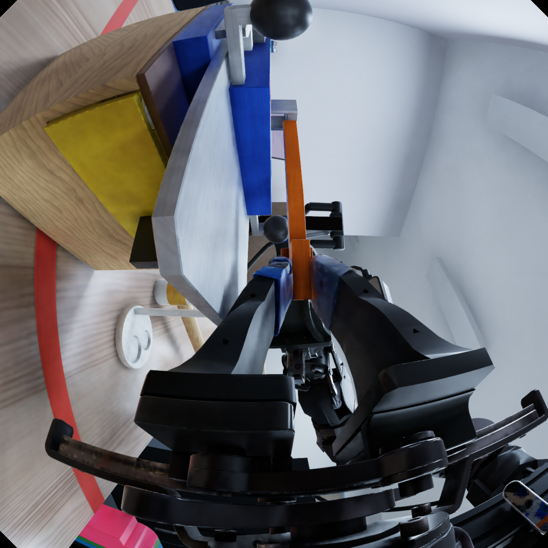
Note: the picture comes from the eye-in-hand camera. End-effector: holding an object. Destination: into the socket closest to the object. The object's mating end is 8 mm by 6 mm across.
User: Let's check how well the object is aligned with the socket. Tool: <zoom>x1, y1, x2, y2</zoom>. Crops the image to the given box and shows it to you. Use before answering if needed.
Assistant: <zoom>230, 80, 330, 180</zoom>
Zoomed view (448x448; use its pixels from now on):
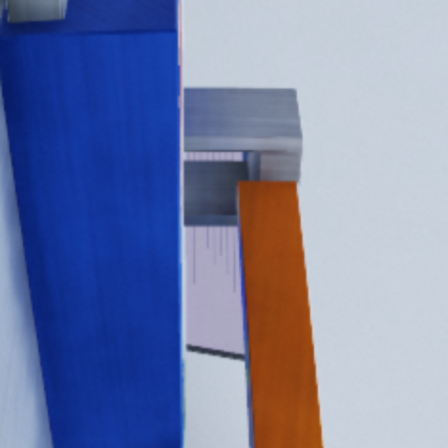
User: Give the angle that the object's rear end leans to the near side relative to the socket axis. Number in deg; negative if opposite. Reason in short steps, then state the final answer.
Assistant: Leading end at [266, 190]
30 mm back along its center line: [279, 375]
If it were straight, that would be at [277, 333]
The difference has a component of 49.2 px to the far side
At about 5.87 px/mm, that's 49.2 / 5.87 = 8.4 mm
Its rear end leans asin(8.4 / 30) = 16° that way, so its leading end points to the near side
=> -16
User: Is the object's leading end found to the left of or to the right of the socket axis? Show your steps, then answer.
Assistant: Leading end at [266, 190], socket at [212, 182]
Gap along the axis ≈ 3.4 mm
Pushed straight in, it lands at [265, 176]
Its miss has a component of 53.6 px right
Scale that way ≈ 7.33 px/mm
Offset = 53.6 / 7.33 = 7.3 mm
=> Right
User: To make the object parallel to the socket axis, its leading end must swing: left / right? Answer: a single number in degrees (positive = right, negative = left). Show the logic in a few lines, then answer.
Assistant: Leading end at [266, 190]
30 mm back along its center line: [279, 375]
If it were straight, that would be at [277, 333]
The difference has a component of 1.0 px right
At about 8.28 px/mm, that's 1.0 / 8.28 = 0.1 mm
Its rear end leans asin(0.1 / 30) = 0° that way
=> 0
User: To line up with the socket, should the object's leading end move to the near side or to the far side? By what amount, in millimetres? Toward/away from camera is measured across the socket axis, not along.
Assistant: Far side, 0.6 mm
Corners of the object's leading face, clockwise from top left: [237, 179], [297, 179], [294, 202], [236, 202]
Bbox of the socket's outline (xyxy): [169, 153, 255, 210]
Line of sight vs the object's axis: 51 degrees
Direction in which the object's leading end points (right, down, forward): [-0.03, -1.00, 0.09]
